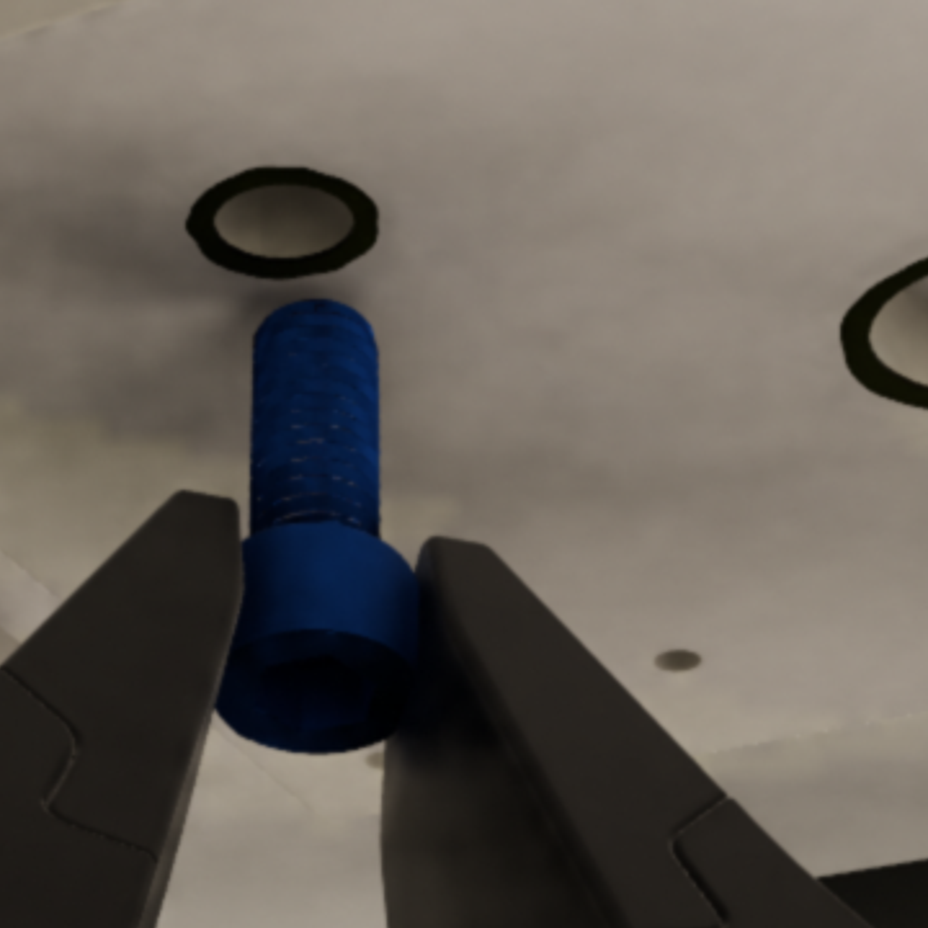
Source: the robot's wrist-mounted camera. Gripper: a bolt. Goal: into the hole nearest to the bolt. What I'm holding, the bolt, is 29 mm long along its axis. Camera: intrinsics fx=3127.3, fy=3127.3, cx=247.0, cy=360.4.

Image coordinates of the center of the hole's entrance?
[283, 224]
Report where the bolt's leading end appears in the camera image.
[315, 341]
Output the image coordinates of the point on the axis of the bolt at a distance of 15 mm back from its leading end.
[315, 517]
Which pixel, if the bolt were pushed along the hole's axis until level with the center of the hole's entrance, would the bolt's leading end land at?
[316, 297]
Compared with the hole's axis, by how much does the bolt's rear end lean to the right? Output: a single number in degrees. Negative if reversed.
0.4
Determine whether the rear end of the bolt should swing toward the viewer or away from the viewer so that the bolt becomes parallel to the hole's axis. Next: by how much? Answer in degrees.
10.8 degrees away
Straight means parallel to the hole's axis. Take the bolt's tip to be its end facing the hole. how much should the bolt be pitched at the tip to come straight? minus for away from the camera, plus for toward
+10.8°
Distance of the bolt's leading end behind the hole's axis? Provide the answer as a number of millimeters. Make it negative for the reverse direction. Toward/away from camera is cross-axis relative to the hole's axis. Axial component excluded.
8.4
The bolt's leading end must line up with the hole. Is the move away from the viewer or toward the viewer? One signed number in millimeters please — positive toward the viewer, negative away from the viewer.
8.4
